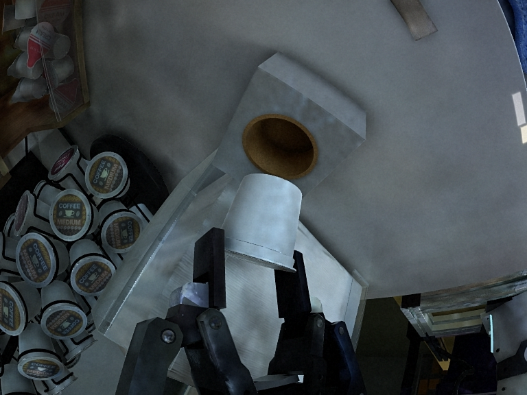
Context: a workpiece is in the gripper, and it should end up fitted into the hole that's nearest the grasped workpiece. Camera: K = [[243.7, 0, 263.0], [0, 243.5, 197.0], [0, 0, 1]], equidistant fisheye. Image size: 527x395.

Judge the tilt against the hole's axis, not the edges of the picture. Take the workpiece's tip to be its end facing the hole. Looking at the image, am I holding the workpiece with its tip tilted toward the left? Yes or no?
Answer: Yes
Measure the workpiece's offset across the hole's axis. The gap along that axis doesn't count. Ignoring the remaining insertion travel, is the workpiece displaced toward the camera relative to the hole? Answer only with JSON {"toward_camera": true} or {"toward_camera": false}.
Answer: {"toward_camera": false}
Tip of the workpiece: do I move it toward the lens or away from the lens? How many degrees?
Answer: Away from the lens, 20°
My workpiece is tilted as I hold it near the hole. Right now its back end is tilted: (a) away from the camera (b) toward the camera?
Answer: a
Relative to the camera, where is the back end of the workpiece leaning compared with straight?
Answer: Away from the camera
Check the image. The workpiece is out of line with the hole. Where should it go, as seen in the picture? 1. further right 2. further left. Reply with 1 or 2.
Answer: 2
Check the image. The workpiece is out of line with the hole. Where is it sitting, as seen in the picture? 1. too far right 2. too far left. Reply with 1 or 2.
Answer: 1
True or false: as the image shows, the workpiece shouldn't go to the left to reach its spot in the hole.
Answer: False
